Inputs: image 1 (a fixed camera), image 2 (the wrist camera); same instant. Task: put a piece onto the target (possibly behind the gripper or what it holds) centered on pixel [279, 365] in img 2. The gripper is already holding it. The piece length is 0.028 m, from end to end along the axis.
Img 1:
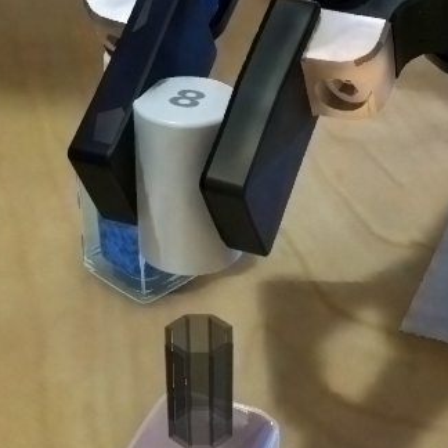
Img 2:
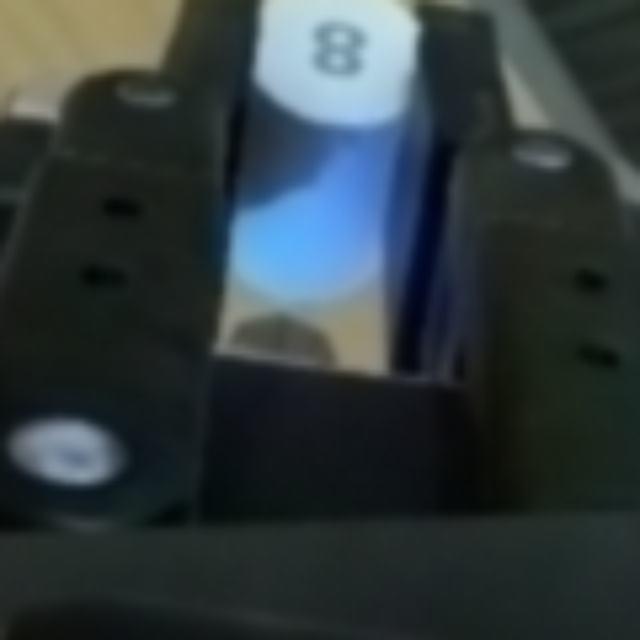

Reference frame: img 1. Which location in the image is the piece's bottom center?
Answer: (191, 247)
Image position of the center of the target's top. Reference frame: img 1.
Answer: (198, 334)
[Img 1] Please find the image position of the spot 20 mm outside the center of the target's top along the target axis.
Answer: (197, 244)
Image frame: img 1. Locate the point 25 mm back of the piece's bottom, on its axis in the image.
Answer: (188, 113)
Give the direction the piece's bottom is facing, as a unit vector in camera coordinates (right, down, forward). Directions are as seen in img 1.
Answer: [-0.05, 0.77, 0.63]
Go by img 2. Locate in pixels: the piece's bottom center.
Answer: (302, 226)
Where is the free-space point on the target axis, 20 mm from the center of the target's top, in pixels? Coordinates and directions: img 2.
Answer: (298, 259)
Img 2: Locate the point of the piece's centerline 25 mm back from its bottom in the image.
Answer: (334, 67)
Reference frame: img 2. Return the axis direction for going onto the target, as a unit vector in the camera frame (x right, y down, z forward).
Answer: [-0.08, 0.62, 0.78]
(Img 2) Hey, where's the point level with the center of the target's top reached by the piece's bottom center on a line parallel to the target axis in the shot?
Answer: (281, 341)
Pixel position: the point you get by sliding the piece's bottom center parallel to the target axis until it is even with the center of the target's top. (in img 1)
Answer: (192, 344)
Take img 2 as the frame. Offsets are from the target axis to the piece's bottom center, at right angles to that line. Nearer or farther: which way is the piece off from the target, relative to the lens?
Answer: Farther
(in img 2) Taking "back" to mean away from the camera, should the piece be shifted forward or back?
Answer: forward
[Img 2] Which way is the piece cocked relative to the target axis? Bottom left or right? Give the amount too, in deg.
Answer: Left, 1°
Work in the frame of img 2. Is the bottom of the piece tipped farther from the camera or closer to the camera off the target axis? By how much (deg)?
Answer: Farther, 1°
